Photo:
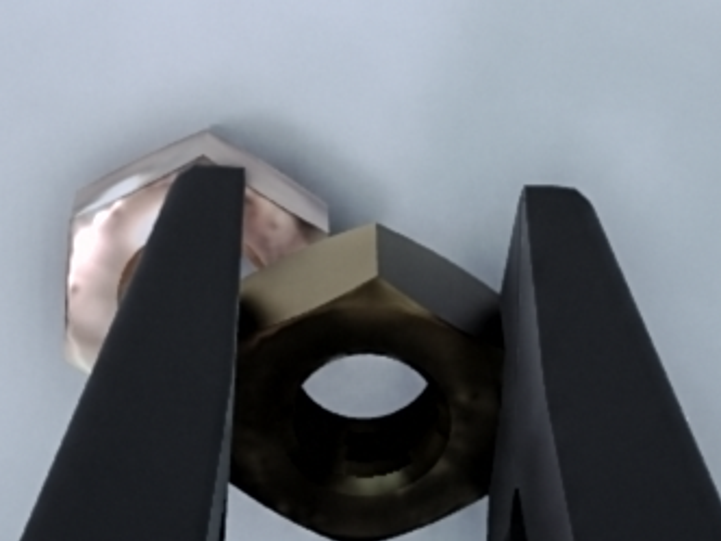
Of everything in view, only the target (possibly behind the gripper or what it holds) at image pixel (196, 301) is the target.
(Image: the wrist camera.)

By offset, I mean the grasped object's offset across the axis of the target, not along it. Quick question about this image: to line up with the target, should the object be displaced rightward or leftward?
It should be displaced leftward.

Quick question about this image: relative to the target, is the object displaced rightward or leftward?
It's displaced rightward.

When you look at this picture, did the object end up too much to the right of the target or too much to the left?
right

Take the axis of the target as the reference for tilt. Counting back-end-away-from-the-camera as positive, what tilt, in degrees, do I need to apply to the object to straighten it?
-12 degrees

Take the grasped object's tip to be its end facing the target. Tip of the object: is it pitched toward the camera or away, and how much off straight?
Toward, 12°

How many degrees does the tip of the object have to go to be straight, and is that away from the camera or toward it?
12°, away from the camera

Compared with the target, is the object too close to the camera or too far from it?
Too close

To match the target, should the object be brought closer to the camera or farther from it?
Farther
